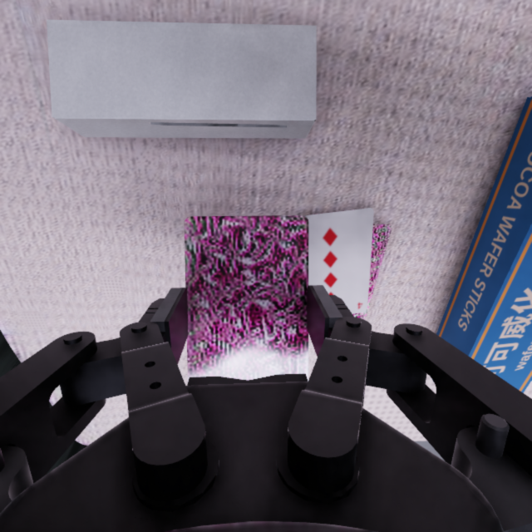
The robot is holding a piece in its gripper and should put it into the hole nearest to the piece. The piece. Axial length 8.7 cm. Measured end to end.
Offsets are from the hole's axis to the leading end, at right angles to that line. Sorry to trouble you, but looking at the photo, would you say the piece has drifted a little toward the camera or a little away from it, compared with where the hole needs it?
away
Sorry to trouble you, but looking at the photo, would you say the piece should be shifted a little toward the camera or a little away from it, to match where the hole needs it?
toward
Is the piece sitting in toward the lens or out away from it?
out
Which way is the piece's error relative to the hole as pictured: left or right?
Right
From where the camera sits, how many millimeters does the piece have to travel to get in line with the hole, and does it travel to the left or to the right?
11.6 mm, to the left
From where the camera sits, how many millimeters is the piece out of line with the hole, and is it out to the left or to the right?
11.6 mm, to the right
